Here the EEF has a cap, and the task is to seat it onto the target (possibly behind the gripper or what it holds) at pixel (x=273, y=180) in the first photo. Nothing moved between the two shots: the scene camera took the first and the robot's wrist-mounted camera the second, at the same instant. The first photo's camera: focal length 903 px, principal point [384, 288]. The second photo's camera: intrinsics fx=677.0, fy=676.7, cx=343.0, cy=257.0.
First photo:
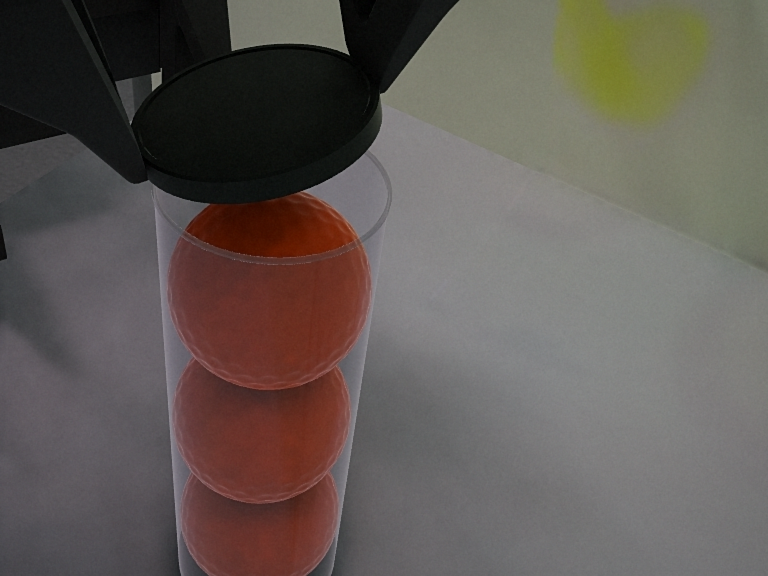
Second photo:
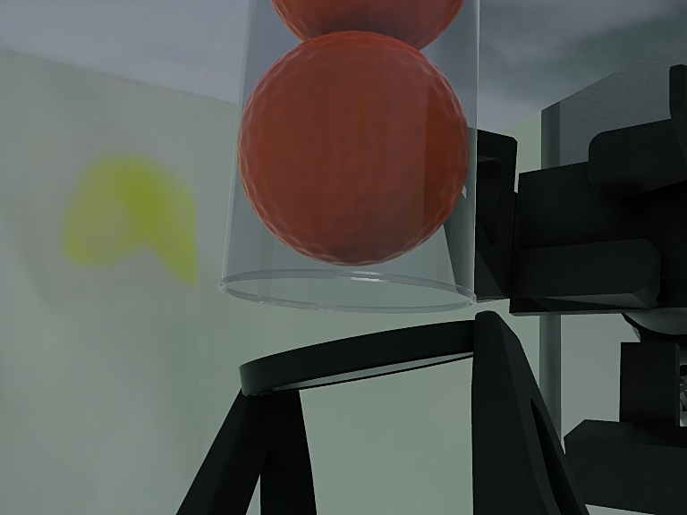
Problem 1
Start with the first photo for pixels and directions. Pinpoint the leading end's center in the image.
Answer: [259, 127]
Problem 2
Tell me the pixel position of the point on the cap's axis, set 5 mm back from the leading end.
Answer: [254, 105]
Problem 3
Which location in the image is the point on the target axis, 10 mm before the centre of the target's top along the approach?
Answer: [275, 137]
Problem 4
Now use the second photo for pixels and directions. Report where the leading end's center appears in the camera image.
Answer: [365, 346]
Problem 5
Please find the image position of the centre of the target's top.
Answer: [346, 298]
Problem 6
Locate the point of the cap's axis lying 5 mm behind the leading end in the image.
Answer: [370, 373]
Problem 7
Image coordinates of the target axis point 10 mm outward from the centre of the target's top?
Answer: [343, 354]
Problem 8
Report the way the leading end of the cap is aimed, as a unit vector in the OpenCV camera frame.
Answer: [-0.17, -0.96, 0.21]
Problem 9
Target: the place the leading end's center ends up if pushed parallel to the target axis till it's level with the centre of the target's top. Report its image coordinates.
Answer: [367, 303]
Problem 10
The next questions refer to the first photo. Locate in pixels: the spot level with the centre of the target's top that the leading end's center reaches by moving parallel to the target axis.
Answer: [258, 162]
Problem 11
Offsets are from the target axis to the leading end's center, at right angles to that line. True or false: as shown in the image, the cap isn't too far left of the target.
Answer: False
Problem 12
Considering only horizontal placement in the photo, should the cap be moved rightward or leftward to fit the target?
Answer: It should be moved rightward.
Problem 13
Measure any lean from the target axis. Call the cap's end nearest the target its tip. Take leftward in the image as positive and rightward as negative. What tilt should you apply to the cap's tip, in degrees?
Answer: 13°
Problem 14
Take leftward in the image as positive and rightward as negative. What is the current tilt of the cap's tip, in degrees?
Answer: -13°
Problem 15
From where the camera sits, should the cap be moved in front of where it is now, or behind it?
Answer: in front
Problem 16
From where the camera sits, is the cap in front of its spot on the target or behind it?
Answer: behind
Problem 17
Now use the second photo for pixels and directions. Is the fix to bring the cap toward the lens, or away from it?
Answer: Toward the lens, 5.2 mm.
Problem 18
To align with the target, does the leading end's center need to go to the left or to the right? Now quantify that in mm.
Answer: left, 3.9 mm
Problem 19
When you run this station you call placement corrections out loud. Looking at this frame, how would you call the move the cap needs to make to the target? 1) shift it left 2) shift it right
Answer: 1
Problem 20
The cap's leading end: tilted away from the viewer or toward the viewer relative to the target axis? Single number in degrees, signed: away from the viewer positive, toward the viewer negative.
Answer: +1
